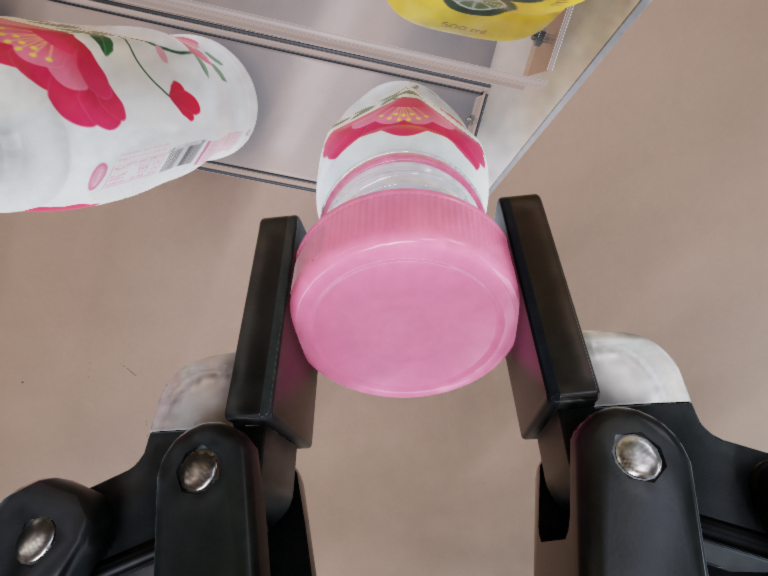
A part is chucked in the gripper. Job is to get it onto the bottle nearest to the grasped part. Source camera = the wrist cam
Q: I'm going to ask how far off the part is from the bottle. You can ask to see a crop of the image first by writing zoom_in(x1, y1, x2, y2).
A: zoom_in(250, 70, 640, 460)
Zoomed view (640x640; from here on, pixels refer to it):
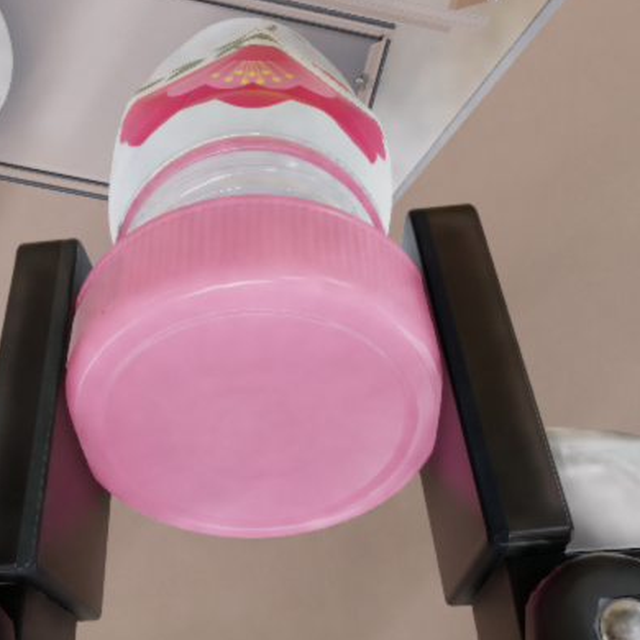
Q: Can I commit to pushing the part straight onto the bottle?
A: No. Swing the part's tail end 15 degrees to the near side, pivoting on its leading end. Then guide it straight on.
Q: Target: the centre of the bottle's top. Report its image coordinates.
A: [251, 315]
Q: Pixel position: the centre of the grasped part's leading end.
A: [251, 355]
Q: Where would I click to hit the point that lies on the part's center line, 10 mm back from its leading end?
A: [254, 419]
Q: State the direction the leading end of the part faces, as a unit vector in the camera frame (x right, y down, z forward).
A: [0.01, -0.67, 0.75]
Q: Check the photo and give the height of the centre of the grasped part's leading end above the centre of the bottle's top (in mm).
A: 12.6
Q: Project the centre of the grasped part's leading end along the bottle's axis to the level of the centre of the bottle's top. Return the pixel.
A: [250, 312]
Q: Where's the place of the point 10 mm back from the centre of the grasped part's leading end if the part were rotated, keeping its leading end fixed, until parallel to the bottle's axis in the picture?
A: [252, 399]
